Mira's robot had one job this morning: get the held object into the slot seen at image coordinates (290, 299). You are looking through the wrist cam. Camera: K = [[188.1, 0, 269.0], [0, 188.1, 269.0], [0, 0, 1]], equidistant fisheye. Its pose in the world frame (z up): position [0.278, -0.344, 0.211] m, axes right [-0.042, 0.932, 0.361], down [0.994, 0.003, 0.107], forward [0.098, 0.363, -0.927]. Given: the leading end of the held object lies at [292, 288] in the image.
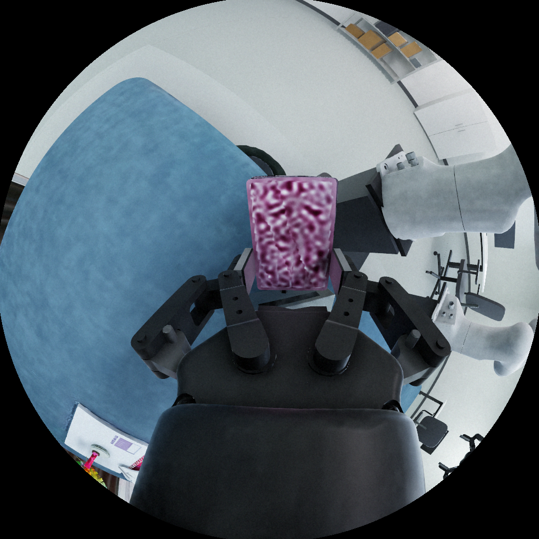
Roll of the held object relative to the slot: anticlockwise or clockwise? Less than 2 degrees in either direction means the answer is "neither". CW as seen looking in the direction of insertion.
Clockwise
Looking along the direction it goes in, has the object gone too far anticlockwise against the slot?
No
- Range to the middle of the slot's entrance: 17.5 cm
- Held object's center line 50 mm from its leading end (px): [293, 233]
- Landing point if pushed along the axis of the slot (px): [290, 303]
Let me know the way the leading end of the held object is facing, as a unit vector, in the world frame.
[0.89, 0.24, -0.38]
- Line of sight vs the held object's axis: 52 degrees
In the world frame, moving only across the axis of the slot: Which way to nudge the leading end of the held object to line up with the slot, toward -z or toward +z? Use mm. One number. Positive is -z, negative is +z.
+4.5
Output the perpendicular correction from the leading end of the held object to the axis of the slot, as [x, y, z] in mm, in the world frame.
[-1.9, 2.5, -4.5]
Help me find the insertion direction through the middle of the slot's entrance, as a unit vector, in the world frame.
[0.94, 0.14, -0.33]
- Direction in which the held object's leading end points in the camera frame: [0.05, 0.85, 0.53]
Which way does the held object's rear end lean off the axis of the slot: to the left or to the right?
Left
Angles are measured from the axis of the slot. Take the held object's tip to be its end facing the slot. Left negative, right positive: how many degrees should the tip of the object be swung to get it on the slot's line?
-3°
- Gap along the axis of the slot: 16.0 mm
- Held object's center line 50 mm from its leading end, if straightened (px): [297, 231]
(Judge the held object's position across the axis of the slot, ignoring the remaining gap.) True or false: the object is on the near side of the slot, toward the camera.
True
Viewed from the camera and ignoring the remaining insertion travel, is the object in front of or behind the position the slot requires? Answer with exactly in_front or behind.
in_front
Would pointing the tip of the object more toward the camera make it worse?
No
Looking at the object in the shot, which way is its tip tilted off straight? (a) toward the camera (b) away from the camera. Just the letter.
b
